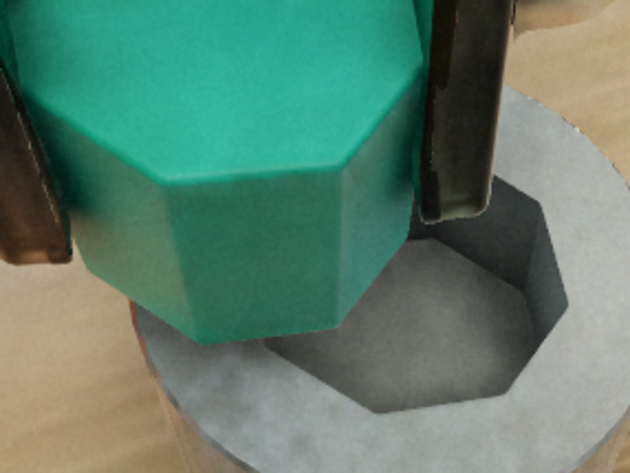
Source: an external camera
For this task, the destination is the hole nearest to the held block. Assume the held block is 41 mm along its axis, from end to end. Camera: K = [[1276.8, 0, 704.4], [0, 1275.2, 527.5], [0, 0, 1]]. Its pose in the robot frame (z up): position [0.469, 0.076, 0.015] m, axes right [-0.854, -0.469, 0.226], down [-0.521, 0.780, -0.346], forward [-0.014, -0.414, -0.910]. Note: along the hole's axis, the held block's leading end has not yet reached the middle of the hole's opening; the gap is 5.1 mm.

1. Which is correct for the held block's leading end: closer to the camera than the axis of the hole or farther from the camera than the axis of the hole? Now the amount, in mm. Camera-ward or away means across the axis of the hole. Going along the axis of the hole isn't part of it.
farther, 8 mm
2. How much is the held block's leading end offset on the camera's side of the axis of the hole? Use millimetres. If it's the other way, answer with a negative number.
-8
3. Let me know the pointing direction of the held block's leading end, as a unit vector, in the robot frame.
[0.11, -0.09, -0.99]
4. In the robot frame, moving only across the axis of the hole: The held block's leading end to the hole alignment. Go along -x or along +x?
-x
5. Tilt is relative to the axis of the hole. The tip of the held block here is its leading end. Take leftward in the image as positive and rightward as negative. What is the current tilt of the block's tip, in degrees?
2°
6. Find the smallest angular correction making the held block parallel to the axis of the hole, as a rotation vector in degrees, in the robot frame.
[5, 7, 0]
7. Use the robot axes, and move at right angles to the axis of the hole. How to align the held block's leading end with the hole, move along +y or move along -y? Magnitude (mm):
-y, 6 mm
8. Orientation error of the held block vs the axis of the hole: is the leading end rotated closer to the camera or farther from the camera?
farther
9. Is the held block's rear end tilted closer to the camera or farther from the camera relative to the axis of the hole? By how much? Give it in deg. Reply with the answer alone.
closer, 8°
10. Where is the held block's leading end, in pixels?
(242, 195)
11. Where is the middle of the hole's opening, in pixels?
(409, 271)
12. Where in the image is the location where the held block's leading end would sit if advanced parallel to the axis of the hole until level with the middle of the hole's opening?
(246, 219)
